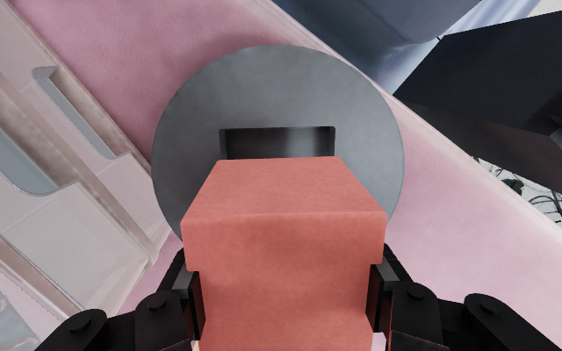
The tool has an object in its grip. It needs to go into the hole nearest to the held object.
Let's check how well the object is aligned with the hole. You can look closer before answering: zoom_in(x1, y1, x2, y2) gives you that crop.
zoom_in(160, 40, 470, 350)
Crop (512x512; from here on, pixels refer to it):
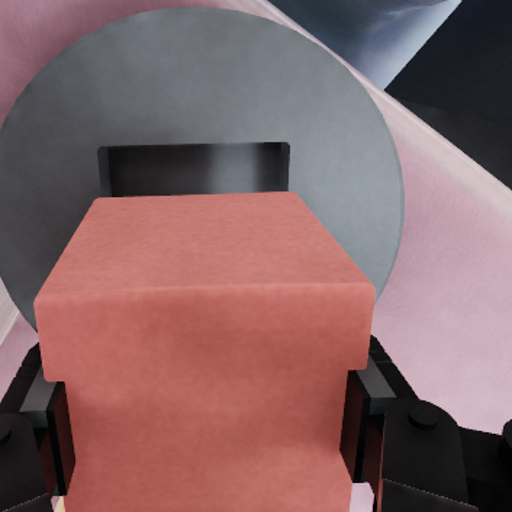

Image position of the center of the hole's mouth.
(195, 235)

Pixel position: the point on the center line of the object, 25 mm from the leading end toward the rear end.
(200, 322)

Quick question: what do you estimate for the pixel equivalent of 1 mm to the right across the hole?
2.4

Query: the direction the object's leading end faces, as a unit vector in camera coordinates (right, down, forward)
[-0.04, -0.34, 0.94]

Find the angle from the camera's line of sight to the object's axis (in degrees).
27

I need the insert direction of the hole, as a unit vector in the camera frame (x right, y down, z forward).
[-0.01, -0.35, 0.94]

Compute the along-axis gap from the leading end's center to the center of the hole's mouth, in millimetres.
26.7

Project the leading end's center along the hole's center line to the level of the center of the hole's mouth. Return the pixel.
(197, 255)

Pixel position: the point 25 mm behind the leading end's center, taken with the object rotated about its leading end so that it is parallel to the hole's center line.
(198, 323)

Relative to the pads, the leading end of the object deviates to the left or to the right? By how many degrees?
0°

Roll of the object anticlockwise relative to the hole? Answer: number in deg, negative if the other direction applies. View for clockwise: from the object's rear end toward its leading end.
0

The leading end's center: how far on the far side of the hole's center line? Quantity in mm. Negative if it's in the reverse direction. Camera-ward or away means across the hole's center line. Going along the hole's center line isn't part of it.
9.0

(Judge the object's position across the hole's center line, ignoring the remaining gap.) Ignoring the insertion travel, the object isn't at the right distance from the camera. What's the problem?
It's too far from the camera.

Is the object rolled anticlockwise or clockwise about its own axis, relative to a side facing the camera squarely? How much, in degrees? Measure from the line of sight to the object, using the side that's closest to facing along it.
2° clockwise

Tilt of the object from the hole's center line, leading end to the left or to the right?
left

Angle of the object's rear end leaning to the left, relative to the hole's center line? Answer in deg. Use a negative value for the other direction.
-2
